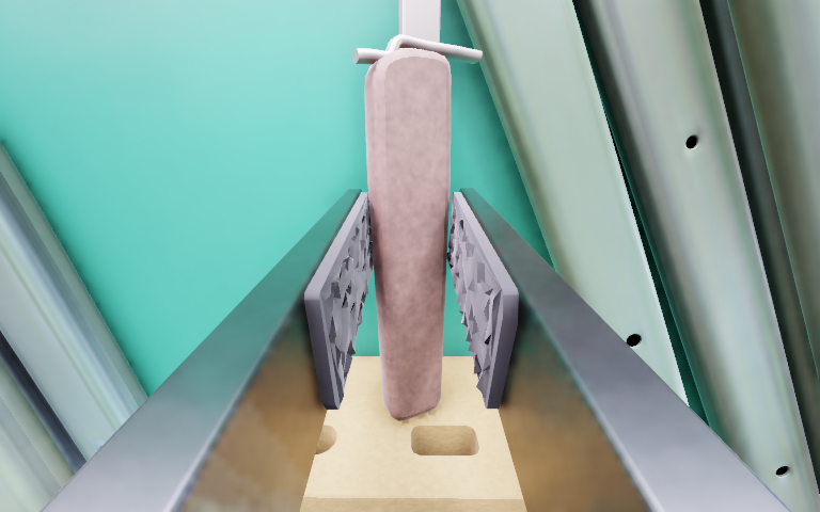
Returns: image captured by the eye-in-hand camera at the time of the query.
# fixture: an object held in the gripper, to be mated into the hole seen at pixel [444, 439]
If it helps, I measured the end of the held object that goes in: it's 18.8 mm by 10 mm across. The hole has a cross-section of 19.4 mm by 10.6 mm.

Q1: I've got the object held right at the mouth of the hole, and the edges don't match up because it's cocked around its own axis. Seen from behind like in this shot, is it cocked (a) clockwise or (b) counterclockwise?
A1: b

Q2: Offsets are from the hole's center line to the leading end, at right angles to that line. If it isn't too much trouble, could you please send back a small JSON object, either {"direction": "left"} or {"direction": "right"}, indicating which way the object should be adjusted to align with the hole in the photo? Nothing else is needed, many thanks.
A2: {"direction": "right"}

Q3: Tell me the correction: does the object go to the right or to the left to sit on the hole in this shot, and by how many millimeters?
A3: To the right, 10.0 millimeters

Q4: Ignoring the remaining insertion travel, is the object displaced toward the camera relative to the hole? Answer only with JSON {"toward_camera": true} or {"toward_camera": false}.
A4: {"toward_camera": false}

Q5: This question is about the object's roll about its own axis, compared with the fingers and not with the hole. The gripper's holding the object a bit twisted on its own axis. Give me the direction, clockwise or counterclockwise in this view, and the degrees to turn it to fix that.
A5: Clockwise, 25°

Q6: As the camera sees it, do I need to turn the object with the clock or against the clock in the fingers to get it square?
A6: with

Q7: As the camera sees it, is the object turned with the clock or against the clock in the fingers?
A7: against
